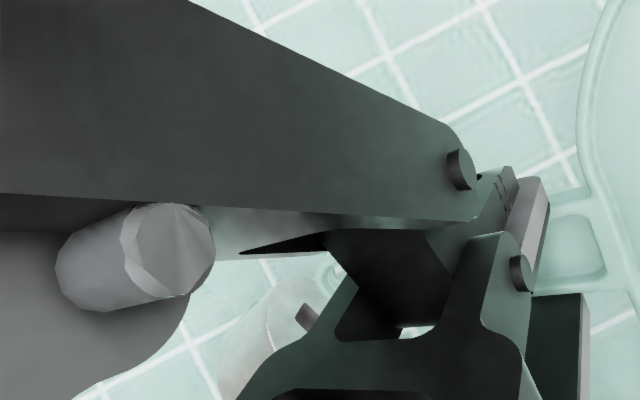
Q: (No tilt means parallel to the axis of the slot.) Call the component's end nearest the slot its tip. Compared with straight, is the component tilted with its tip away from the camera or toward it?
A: It's tilted with its tip away from the camera.
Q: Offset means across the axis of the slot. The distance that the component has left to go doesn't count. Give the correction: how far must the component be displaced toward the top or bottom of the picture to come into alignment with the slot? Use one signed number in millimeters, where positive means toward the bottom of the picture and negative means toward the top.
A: +12.6 mm
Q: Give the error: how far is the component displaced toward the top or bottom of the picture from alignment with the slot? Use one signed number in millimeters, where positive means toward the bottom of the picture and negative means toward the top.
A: -12.6 mm
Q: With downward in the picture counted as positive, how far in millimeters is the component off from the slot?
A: -12.6 mm
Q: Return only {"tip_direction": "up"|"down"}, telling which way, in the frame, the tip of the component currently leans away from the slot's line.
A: {"tip_direction": "up"}
